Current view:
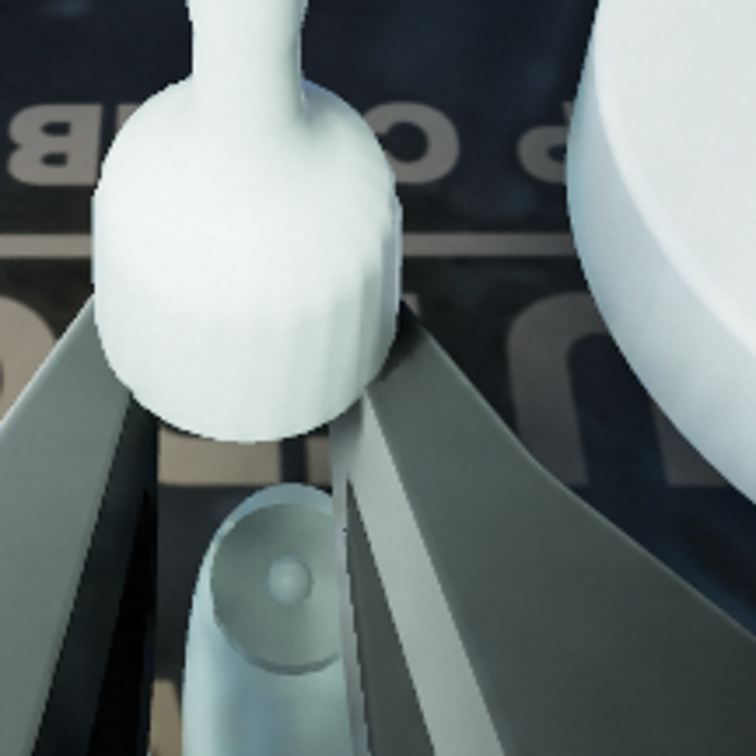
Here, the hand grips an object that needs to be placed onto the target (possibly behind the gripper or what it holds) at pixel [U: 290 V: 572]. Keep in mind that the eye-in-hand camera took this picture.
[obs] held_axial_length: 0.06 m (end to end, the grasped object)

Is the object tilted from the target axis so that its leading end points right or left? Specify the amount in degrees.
0°
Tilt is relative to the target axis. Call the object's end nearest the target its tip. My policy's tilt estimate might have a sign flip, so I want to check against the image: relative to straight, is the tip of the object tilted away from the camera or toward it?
The tip is tilted toward the camera.
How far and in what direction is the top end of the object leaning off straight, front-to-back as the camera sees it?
2° away from the camera
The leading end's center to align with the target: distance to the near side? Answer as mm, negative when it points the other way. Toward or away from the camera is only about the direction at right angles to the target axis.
-5
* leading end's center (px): [245, 304]
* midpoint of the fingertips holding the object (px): [242, 332]
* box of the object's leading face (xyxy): [95, 182, 398, 445]
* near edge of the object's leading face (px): [238, 445]
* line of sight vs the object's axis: 34°
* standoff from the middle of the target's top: 48 mm
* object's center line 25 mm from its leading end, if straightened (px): [247, 25]
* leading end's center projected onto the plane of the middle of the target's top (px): [243, 626]
